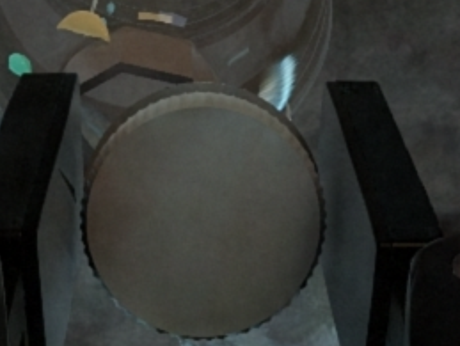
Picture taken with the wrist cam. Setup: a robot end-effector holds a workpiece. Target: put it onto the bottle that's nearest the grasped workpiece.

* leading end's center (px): (202, 200)
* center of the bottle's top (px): (136, 144)
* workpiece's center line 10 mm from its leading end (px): (203, 214)
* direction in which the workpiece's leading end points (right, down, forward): [-0.02, -0.11, 0.99]
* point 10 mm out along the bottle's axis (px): (133, 184)
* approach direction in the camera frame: [-0.02, -0.50, 0.87]
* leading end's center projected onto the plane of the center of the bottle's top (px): (201, 168)
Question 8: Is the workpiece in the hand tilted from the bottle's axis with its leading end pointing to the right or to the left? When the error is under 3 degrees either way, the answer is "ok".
ok
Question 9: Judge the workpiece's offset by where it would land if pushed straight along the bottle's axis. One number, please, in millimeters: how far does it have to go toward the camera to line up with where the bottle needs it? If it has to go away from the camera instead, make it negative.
+3.5 mm
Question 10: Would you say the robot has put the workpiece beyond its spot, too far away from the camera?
Yes
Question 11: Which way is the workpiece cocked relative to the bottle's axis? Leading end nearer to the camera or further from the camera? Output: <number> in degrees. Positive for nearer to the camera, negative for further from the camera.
-23
